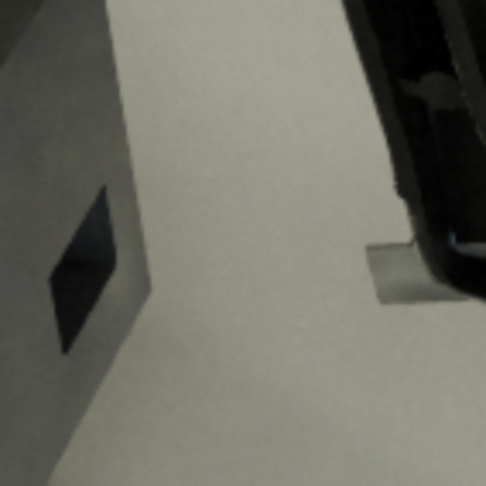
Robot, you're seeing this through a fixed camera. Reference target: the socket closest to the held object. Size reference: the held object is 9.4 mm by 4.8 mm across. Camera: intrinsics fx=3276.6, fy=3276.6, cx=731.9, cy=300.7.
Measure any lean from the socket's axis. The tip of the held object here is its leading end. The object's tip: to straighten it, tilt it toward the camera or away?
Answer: Toward, by 5.5°.
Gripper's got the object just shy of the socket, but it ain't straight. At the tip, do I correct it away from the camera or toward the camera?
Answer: Toward
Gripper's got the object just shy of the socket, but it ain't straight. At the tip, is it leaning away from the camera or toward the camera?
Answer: Away
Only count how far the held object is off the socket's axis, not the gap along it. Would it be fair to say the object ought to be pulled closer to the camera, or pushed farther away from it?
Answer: pulled
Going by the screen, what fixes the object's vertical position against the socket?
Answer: Bring it lower
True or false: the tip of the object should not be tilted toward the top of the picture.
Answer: False
